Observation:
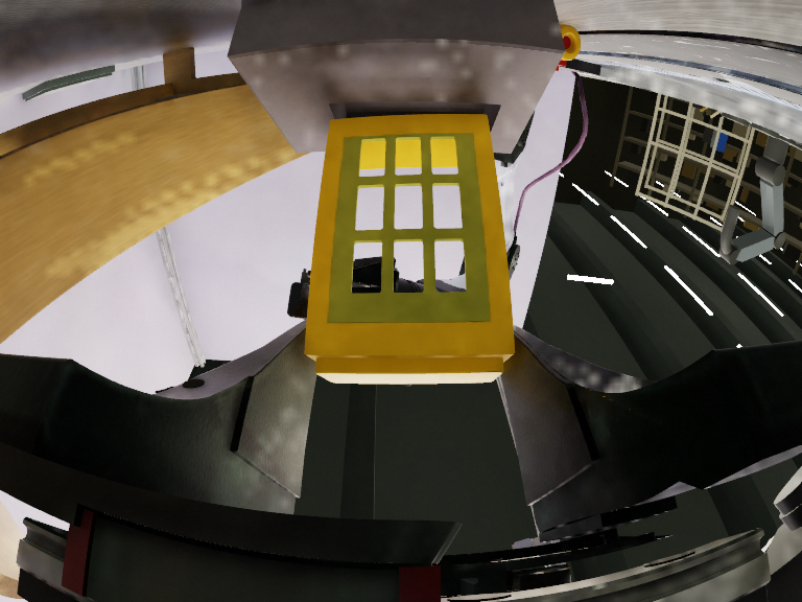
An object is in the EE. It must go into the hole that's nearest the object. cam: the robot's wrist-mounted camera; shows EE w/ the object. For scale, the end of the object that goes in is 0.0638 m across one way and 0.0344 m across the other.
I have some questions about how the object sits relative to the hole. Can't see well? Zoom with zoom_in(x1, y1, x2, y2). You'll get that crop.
zoom_in(230, 0, 670, 440)
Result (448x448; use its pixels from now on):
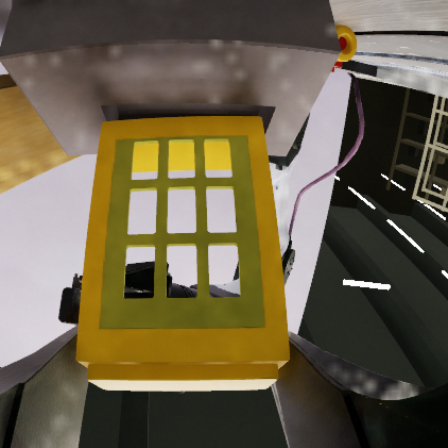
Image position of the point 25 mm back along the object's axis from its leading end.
(182, 191)
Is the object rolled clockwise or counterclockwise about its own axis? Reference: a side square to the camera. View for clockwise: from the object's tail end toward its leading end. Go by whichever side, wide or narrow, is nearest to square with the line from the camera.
counterclockwise
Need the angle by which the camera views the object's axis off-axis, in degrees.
49
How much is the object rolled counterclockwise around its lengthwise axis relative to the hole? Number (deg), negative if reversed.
2
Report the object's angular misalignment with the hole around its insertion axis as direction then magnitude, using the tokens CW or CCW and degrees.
CCW 2
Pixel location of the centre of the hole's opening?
(187, 126)
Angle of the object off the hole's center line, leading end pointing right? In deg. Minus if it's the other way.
-1
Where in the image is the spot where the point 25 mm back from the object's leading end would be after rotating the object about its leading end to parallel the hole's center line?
(181, 198)
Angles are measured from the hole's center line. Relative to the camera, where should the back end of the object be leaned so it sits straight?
Away from the camera
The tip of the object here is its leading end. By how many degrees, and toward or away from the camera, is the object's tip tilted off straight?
15 degrees, away from the camera.
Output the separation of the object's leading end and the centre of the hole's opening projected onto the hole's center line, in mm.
6.6
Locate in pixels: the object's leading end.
(182, 144)
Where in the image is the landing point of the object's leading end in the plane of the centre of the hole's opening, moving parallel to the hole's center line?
(183, 130)
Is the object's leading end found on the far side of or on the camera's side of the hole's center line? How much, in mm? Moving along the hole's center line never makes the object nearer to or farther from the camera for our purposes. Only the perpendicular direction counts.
4.0 mm to the far side
